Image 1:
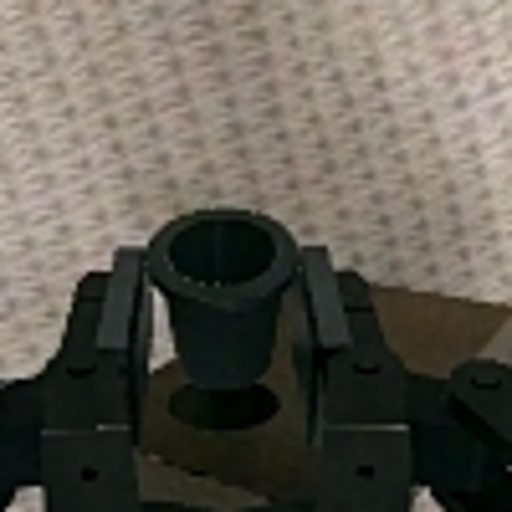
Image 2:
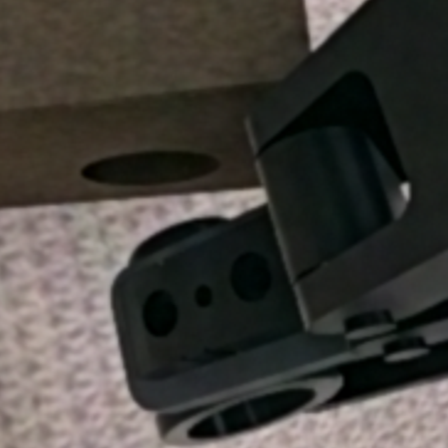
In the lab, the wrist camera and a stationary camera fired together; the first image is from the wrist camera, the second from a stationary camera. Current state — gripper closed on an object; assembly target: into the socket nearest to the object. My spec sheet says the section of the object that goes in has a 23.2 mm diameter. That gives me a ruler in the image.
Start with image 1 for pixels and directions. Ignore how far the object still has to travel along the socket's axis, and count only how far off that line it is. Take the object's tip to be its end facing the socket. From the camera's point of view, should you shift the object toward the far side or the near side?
The far side
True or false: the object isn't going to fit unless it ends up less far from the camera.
False
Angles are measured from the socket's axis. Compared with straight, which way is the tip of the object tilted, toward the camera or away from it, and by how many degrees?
Away from the camera, 20°
